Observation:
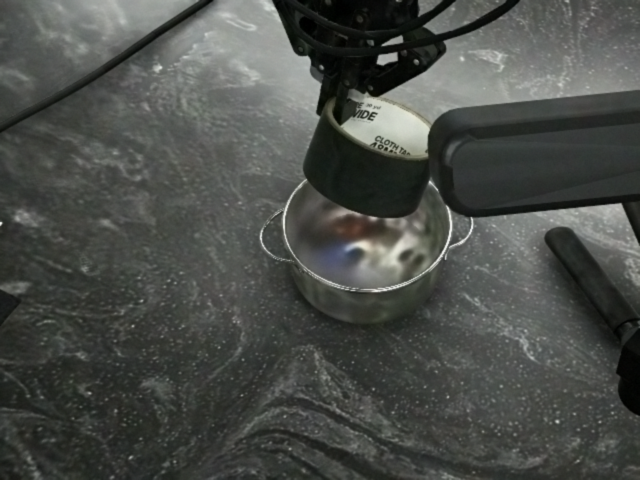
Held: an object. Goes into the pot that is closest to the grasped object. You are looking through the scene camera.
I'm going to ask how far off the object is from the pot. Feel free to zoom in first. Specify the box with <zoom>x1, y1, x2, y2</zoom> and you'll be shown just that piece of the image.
<zoom>230, 40, 530, 340</zoom>
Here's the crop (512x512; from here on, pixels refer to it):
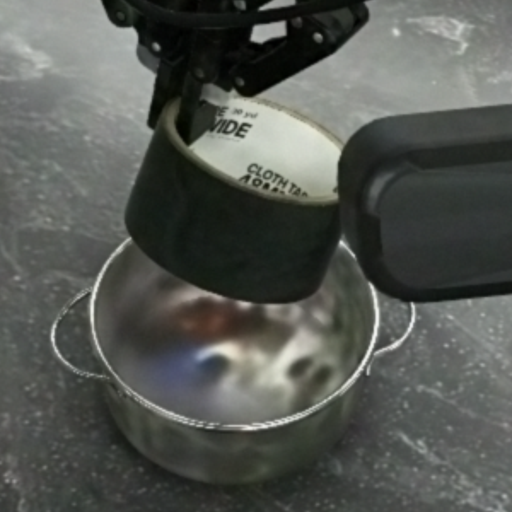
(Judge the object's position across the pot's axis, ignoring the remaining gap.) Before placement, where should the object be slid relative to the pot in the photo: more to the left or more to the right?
It should be slid more to the right.
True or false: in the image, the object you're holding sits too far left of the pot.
True
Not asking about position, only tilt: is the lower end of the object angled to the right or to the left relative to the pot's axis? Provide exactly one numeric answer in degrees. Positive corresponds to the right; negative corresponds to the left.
-18
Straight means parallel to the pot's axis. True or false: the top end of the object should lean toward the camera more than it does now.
True
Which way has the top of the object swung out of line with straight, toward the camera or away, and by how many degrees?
Away from the camera, 20°
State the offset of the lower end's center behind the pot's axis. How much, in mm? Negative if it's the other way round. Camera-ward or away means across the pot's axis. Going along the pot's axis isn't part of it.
+15.0
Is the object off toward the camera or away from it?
away
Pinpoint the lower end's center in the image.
(224, 244)
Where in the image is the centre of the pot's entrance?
(233, 311)
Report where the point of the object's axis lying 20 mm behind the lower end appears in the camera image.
(240, 203)
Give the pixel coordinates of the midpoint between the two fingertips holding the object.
(180, 124)
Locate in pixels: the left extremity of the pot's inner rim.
(94, 309)
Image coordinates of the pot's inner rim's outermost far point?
(235, 207)
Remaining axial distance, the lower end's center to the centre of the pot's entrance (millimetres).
26.0 mm
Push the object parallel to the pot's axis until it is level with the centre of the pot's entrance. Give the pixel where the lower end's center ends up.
(223, 284)
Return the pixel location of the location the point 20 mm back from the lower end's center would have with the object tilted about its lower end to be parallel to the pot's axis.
(225, 211)
